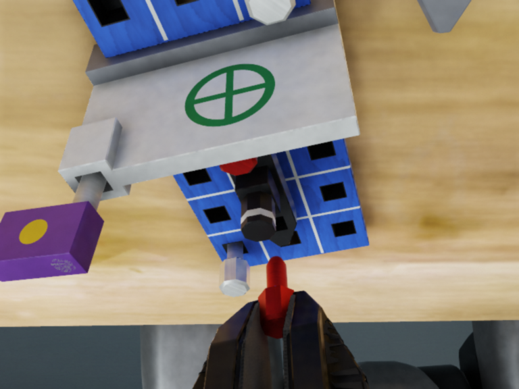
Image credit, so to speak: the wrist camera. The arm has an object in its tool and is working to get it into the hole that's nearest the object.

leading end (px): (275, 260)
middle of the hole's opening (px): (275, 224)
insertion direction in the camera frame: [-0.01, -0.74, 0.67]
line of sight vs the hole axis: 51°
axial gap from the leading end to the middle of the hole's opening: 21.2 mm
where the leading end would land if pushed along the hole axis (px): (274, 210)

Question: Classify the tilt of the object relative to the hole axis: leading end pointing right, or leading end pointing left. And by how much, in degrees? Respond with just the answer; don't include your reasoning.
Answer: 0°

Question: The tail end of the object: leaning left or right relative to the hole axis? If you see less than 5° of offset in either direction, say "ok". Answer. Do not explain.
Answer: ok

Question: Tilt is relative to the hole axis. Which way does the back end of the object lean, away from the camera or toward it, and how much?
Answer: Toward the camera, 9 degrees.

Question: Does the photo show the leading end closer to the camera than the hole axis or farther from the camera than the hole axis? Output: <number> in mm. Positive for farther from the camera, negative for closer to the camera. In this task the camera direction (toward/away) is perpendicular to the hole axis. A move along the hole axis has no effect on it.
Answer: -8.0

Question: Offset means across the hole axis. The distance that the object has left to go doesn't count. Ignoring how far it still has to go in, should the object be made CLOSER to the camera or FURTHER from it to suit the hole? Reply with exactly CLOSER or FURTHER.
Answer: FURTHER
